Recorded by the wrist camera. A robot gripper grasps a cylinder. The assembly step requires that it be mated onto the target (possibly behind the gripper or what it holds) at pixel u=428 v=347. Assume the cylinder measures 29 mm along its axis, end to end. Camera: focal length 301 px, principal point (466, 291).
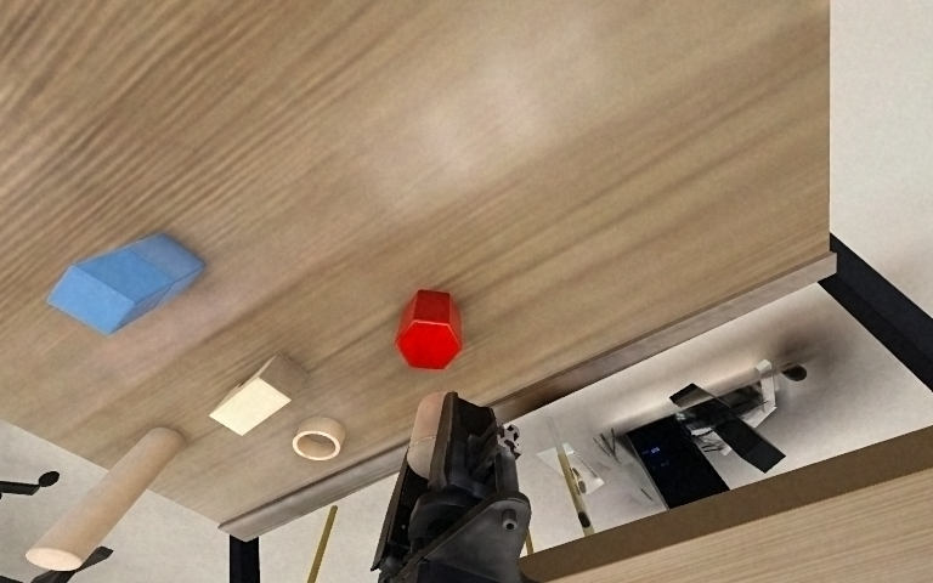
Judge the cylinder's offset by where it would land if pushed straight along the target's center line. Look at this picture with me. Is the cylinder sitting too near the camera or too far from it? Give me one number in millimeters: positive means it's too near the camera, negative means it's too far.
-15 mm

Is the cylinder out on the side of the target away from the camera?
Yes

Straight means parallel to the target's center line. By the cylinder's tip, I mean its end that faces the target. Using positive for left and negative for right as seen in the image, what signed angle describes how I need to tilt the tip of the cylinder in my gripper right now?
4°

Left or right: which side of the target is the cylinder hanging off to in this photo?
right

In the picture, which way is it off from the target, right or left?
right

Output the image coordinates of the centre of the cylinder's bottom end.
(444, 411)

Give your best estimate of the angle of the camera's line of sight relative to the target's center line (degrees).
38 degrees

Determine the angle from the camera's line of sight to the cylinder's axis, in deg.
45 degrees

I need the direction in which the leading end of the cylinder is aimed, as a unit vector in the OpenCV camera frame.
[0.03, -0.40, 0.92]

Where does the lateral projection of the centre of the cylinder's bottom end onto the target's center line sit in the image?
(424, 390)

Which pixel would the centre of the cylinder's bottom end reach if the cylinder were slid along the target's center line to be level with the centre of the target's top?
(445, 366)
